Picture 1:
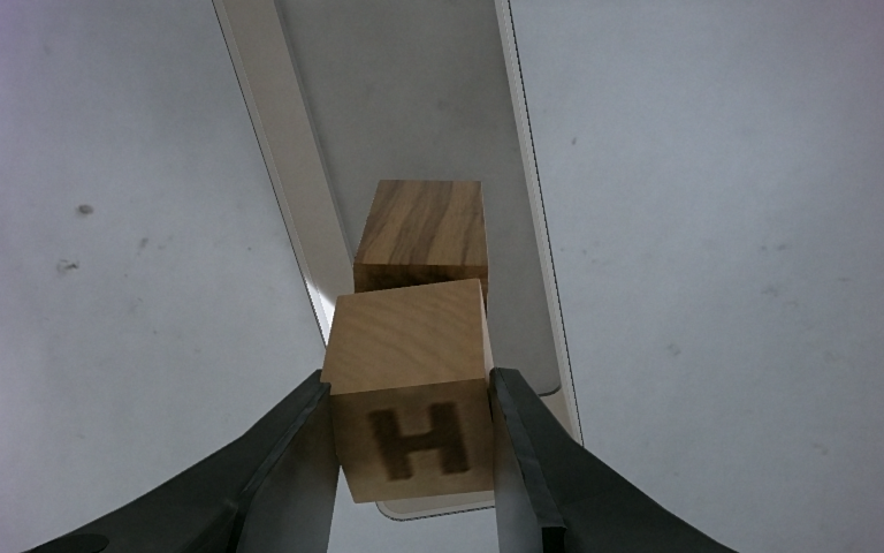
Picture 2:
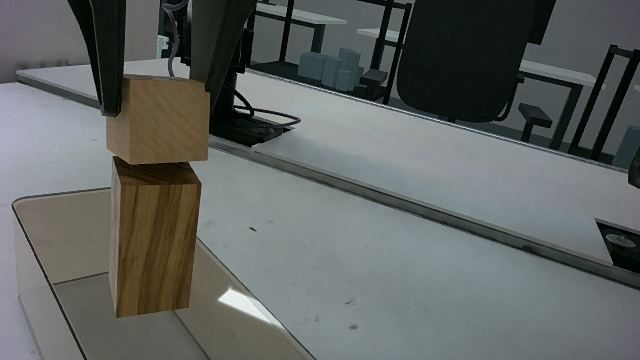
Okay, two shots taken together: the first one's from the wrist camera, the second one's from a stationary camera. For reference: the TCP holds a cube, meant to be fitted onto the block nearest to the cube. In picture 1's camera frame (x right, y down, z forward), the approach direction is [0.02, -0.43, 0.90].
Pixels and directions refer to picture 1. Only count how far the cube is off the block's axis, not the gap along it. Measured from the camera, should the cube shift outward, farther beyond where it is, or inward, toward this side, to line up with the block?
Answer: Inward
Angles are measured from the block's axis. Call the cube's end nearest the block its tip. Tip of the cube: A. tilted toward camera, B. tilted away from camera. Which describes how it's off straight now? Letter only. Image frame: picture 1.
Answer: A
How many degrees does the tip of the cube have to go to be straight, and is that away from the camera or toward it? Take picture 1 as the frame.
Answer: 10°, away from the camera
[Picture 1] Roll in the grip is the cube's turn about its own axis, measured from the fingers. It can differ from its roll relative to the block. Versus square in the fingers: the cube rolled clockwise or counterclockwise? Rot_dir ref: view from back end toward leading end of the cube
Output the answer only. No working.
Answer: Counterclockwise
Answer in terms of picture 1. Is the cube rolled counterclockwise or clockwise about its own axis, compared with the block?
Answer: Counterclockwise
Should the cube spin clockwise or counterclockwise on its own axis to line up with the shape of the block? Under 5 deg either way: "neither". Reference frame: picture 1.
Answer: Clockwise
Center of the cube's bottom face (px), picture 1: (420, 340)
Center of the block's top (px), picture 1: (421, 324)
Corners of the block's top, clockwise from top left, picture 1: (351, 262), (490, 265), (485, 382), (357, 379)
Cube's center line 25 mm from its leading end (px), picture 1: (415, 427)
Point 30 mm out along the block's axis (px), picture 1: (413, 403)
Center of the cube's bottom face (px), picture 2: (156, 154)
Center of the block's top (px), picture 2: (156, 169)
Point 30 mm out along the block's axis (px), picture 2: (161, 94)
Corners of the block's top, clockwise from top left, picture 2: (111, 155), (185, 155), (202, 184), (120, 185)
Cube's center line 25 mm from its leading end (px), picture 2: (157, 90)
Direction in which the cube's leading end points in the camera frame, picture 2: [-0.09, 0.97, 0.23]
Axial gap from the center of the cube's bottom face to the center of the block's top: 6 mm
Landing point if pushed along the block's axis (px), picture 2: (155, 168)
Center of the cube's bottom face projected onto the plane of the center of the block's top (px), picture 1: (421, 327)
